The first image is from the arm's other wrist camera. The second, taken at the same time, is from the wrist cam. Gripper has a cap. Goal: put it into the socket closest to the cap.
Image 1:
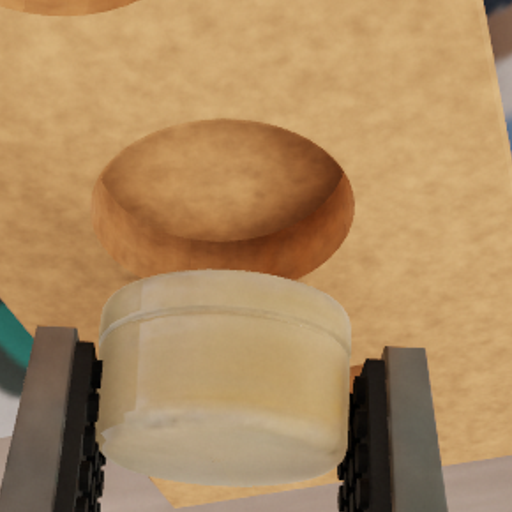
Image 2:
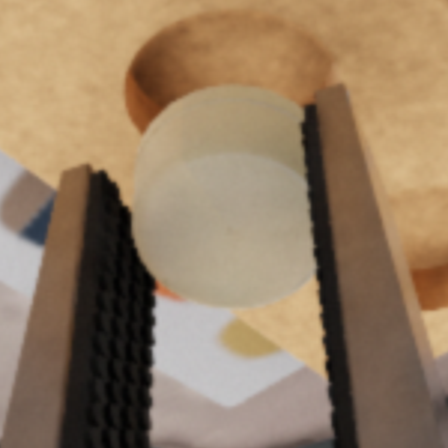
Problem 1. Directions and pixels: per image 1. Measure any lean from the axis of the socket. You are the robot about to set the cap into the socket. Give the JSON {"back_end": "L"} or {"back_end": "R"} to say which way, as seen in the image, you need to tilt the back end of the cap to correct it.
{"back_end": "R"}
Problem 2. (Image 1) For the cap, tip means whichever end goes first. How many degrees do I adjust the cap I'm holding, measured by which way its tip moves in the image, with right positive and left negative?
-3.3°
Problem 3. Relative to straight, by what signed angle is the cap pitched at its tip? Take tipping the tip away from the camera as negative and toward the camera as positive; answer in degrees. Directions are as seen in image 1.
+13.7°
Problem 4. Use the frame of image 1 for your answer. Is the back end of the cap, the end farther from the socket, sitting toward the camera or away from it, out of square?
Away from it
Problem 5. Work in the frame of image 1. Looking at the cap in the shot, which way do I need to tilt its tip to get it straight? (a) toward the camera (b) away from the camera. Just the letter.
b
